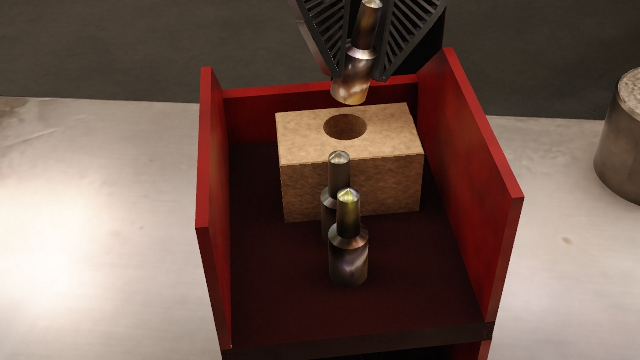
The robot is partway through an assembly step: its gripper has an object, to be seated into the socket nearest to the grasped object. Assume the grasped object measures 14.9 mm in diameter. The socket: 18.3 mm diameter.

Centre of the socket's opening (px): [345, 126]
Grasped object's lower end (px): [347, 93]
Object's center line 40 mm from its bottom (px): [371, 6]
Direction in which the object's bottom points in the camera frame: [-0.19, 0.74, 0.64]
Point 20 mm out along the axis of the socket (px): [345, 86]
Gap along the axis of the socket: 12.3 mm
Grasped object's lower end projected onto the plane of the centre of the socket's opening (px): [347, 117]

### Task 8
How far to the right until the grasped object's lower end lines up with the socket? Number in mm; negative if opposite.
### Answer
-1.2

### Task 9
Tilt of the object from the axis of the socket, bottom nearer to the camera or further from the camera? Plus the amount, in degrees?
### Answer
Nearer, 1°

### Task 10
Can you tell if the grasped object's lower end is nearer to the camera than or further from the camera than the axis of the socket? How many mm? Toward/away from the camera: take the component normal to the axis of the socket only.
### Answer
Further, 6.1 mm

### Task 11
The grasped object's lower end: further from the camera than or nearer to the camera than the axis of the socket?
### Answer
Further

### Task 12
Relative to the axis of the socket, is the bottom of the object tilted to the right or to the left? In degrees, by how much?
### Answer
Left, 13°

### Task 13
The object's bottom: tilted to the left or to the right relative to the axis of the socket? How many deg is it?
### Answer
Left, 13°
